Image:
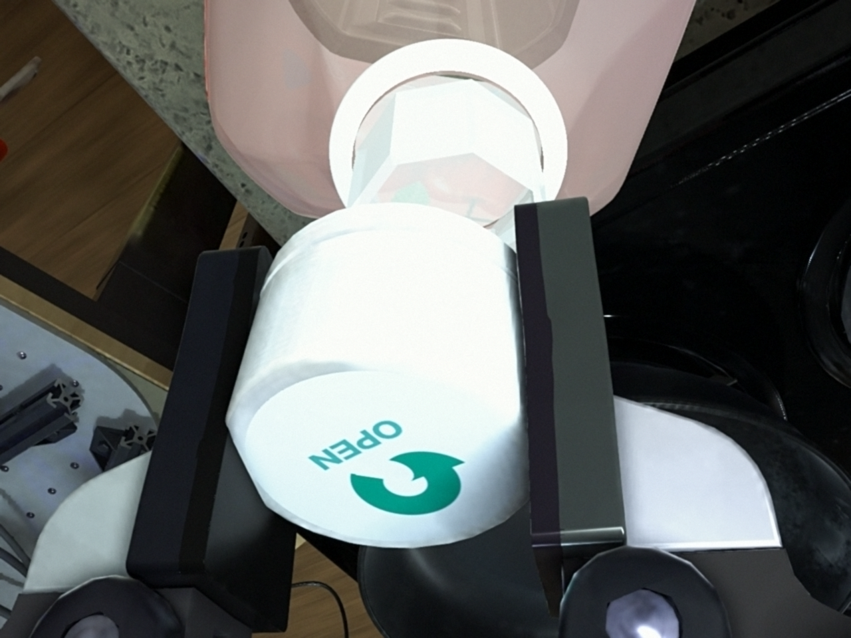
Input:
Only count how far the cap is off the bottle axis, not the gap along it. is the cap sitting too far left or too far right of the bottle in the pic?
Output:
too far left
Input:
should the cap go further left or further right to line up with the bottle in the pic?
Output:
further right
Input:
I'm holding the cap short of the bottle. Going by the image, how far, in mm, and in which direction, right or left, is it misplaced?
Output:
5.3 mm, left
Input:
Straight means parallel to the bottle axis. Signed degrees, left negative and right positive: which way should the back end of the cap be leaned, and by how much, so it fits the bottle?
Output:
+1.6°
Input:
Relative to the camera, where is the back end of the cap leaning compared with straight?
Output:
Away from the camera
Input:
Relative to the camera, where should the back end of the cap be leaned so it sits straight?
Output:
Toward the camera
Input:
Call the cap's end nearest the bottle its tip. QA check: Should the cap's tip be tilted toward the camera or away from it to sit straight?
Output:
The tip should be tilted 4.3° away from the camera.
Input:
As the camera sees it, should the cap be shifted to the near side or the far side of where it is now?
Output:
the near side
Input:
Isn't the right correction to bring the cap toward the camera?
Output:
Yes
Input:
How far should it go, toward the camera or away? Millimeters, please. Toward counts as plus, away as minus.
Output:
+4.8 mm
